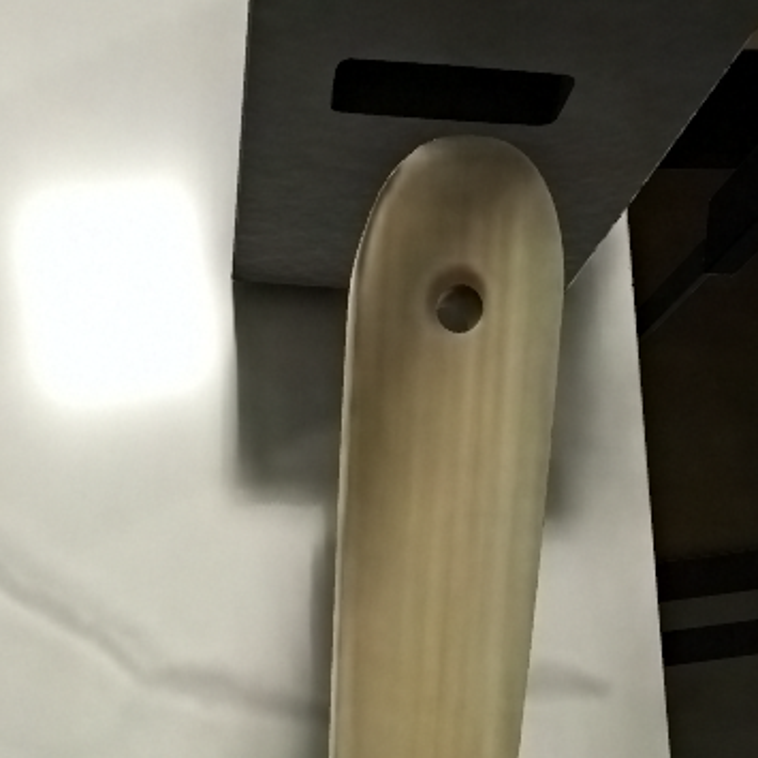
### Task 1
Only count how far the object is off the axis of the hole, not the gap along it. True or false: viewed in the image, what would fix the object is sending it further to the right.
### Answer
False

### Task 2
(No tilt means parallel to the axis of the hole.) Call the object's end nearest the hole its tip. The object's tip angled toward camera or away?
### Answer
toward

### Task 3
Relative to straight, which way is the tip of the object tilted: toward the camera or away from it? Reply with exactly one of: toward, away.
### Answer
toward

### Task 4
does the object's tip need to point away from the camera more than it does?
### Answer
yes

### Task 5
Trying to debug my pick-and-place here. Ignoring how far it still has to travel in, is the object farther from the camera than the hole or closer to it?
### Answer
Closer

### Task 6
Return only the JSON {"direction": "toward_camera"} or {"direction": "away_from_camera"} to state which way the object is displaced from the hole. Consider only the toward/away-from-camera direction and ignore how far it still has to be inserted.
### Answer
{"direction": "toward_camera"}

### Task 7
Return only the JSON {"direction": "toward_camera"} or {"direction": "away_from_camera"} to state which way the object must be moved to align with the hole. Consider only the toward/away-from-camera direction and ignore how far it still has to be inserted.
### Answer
{"direction": "away_from_camera"}
